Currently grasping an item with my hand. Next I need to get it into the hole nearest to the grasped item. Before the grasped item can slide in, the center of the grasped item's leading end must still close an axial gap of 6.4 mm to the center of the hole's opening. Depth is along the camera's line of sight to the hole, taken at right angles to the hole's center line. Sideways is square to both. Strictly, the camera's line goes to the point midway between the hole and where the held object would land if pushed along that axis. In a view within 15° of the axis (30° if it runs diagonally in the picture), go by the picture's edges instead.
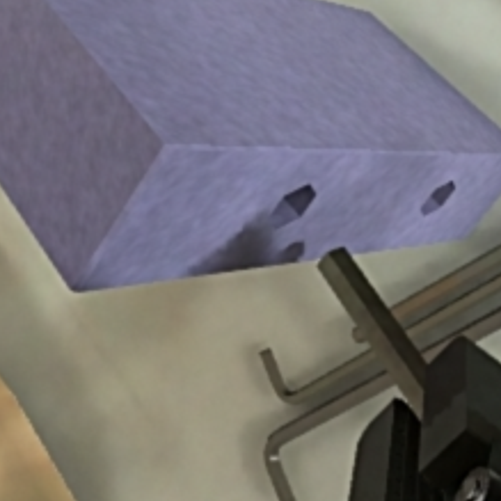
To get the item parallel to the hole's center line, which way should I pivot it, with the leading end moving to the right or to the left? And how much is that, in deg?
Left, 6 degrees

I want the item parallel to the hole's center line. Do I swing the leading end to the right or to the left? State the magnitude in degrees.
Left, 6 degrees

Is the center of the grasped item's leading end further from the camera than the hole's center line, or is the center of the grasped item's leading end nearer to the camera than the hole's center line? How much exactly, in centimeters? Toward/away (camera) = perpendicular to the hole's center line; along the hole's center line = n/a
Further, 0.60 cm

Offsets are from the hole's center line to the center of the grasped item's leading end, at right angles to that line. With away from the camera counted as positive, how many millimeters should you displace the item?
-6.0 mm

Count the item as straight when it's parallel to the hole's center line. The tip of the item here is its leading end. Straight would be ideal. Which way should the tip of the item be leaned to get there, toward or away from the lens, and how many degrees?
Toward the lens, 4°
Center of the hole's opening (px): x=292, y=207
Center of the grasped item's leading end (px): x=331, y=257
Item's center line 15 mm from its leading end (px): x=395, y=350
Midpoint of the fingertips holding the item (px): x=469, y=421
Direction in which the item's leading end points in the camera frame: [-0.50, -0.65, 0.57]
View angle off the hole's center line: 66 degrees
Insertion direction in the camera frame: [-0.60, -0.61, 0.51]
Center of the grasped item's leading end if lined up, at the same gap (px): x=323, y=241
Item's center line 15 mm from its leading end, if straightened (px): x=407, y=343
